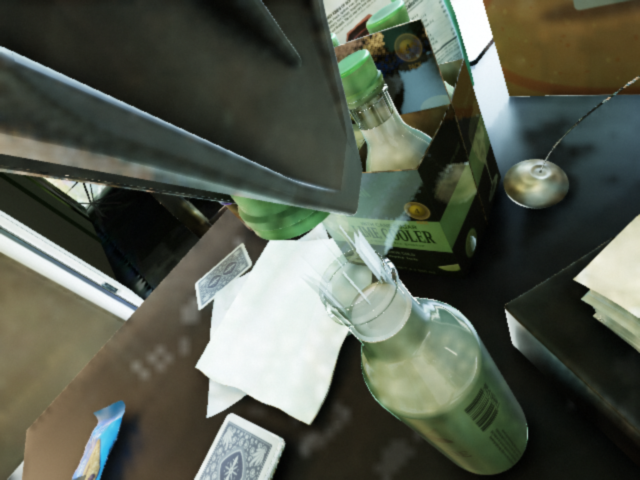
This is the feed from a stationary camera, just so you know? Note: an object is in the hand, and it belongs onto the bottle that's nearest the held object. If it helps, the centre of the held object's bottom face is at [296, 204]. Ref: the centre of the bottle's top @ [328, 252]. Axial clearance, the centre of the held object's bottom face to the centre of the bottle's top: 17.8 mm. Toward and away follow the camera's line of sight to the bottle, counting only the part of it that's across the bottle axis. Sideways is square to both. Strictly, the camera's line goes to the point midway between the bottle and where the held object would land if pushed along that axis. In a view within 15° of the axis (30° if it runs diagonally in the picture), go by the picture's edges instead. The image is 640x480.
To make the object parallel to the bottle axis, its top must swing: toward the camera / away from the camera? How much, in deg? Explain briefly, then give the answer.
Leading end at [296, 204]
10 mm back along its center line: [278, 174]
If it were straight, that would be at [272, 176]
The difference has a component of 1.2 px toward the camera
At about 1.63 px/mm, that's 1.2 / 1.63 = 0.7 mm
Its top leans asin(0.7 / 10) = 4° that way, so its leading end points away from the camera
Answer: 4 degrees away
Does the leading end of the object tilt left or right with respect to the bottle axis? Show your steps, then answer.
Leading end at [296, 204]
10 mm back along its center line: [278, 174]
If it were straight, that would be at [272, 176]
The difference has a component of 5.7 px right
At about 4.15 px/mm, that's 5.7 / 4.15 = 1.4 mm
Its top leans asin(1.4 / 10) = 8° that way, so its leading end points left
Answer: Left
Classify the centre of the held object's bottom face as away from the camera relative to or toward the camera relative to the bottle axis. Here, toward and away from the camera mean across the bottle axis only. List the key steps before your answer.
Leading end at [296, 204], bottle at [328, 252]
Gap along the axis ≈ 17.8 mm
Pushed straight on, it lands at [331, 246]
Its miss has a component of 2.8 px away from the camera
Scale that way ≈ 2.12 px/mm
Offset = 2.8 / 2.12 = 1.3 mm
Answer: Away
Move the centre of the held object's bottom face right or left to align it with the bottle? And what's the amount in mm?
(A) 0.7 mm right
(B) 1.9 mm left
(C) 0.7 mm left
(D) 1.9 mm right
B
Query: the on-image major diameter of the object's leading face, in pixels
99
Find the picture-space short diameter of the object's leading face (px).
54
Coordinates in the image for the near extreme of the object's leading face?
[316, 227]
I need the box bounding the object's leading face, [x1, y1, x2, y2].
[252, 172, 342, 241]
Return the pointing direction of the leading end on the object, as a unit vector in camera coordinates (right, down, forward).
[0.40, 0.67, 0.63]
